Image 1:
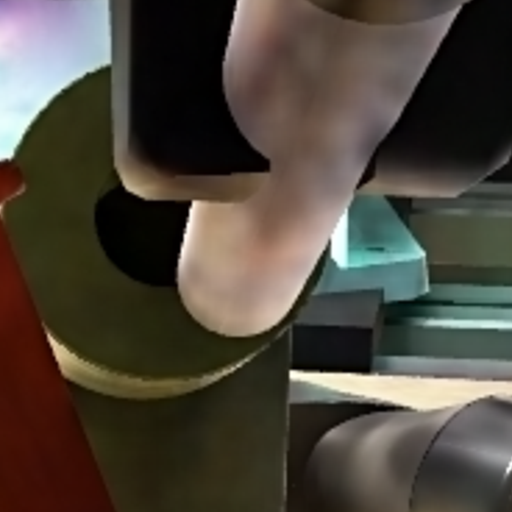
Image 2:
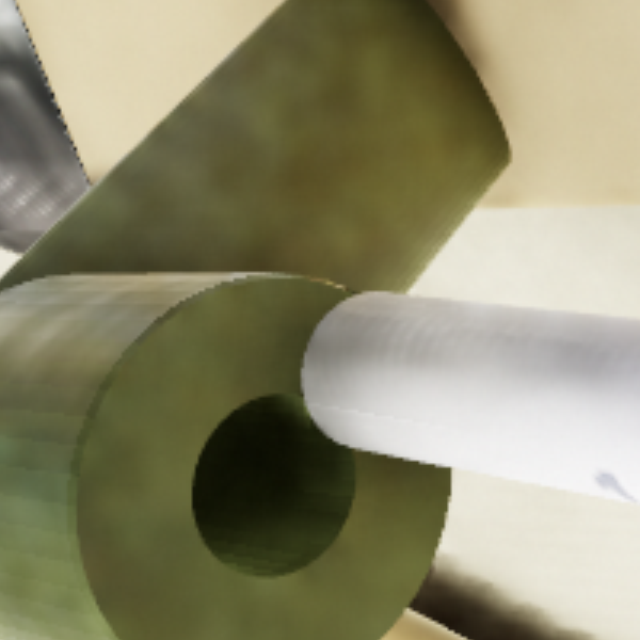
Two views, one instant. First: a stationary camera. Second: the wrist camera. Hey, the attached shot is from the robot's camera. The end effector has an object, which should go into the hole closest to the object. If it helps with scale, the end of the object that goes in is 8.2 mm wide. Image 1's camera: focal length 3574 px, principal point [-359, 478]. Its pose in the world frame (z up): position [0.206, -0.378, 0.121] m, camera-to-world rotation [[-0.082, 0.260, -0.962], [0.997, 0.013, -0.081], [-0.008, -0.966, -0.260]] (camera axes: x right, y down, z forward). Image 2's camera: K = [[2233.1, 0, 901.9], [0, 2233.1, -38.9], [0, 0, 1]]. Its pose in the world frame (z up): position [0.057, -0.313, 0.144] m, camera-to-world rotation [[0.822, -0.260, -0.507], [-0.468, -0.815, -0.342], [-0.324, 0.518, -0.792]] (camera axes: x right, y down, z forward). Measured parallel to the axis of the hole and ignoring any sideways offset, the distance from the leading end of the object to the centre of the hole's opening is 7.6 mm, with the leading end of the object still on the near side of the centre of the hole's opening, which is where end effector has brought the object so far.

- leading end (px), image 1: [238, 276]
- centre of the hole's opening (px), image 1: [166, 216]
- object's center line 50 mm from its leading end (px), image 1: [276, 175]
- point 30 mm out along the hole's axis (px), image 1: [198, 167]
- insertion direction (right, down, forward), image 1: [0.08, 0.03, 1.00]
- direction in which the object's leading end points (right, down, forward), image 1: [0.12, 0.05, 0.99]
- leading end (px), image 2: [366, 368]
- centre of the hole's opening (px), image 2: [276, 485]
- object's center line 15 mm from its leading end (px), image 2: [531, 393]
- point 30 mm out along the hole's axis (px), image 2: [605, 528]
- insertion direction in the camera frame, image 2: [-0.70, 0.10, 0.71]
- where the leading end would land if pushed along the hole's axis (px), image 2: [294, 365]
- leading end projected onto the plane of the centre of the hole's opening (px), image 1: [228, 285]

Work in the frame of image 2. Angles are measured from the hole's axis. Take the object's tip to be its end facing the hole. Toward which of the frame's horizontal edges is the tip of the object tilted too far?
Toward the top edge

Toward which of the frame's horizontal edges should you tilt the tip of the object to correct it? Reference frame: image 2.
Toward the bottom edge

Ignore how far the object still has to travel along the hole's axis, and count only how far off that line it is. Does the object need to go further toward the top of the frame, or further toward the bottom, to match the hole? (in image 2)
Further toward the bottom

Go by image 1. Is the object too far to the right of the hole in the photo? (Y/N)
Y

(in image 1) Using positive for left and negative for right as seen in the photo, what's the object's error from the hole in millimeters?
-4.3 mm
